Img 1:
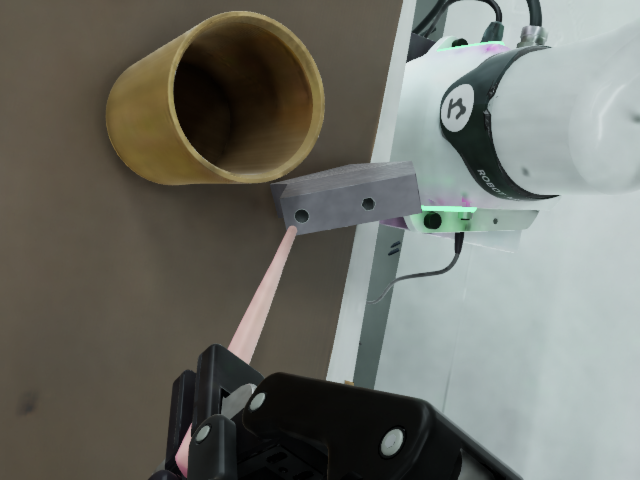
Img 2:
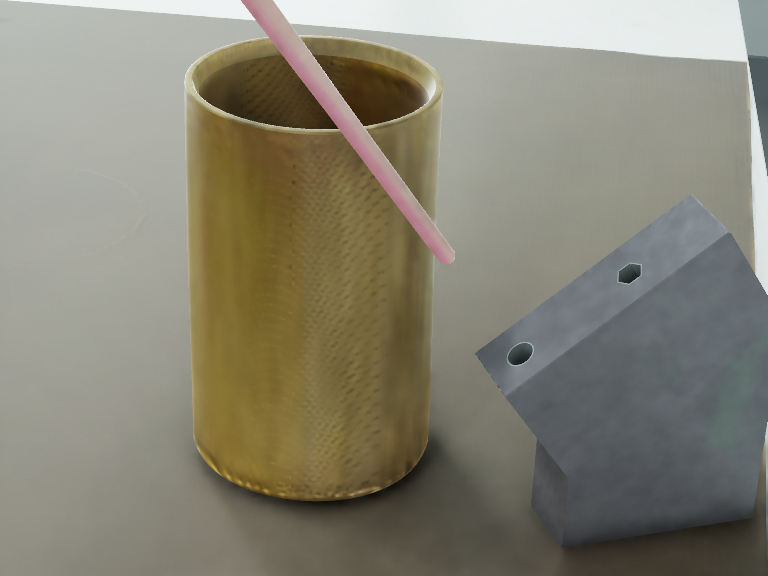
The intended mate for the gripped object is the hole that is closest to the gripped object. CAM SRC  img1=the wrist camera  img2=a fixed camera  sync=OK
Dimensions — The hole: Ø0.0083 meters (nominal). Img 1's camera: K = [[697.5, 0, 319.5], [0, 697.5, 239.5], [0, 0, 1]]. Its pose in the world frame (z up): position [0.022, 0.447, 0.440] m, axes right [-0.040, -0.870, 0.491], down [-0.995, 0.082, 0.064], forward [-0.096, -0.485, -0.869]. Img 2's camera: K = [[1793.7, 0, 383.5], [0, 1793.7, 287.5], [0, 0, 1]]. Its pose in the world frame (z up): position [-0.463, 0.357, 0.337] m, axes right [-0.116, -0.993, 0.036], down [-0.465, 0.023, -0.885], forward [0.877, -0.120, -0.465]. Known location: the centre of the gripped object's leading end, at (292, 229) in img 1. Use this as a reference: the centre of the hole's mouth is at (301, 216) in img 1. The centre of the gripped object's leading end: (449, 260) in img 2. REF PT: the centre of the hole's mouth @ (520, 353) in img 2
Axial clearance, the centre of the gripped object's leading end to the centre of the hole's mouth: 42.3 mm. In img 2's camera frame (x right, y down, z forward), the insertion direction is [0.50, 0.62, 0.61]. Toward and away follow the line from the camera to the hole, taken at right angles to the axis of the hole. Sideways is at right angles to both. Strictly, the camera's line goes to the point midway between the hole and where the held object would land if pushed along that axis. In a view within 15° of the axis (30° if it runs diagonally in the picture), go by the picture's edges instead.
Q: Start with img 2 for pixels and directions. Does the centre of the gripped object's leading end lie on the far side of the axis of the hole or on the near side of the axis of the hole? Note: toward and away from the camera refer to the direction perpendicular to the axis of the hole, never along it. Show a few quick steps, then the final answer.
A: Img 2: leading end at (449, 260), hole at (520, 353)
Img 1: leading end at (292, 229), hole at (301, 216)
Let g be the gap along the axis, d the offset away from img 2's camera, and s the offset to the right in img 2
s ≈ -0.1 mm
In img 2 it looks 33.8 mm out along the axis: 0.75 g + 0.66 d = 33.8
In img 1 it looks 8.6 mm out along the axis: 0.27 g - 0.81 d - 0.53 s = 8.6
Solving: g = 42.0 mm, d = 3.5 mm
Final answer: far side

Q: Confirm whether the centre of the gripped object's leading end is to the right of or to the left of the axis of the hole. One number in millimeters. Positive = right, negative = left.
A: -0.1

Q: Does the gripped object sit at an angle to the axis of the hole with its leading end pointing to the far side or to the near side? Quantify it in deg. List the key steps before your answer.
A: Leading end at (449, 260)
50 mm back along its center line: (361, 141)
If it were straight, that would be at (362, 143)
The difference has a component of 1.6 px to the far side
At about 2.03 px/mm, that's 1.6 / 2.03 = 0.8 mm
Its back end leans asin(0.8 / 50) = 1° that way, so its leading end points to the near side
Final answer: near side, 1°
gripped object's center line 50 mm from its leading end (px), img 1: (281, 256)
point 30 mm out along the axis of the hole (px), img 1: (296, 229)
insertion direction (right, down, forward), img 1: [0.07, -0.28, 0.96]
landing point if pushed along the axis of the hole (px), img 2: (515, 348)
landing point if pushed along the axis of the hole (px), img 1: (300, 210)
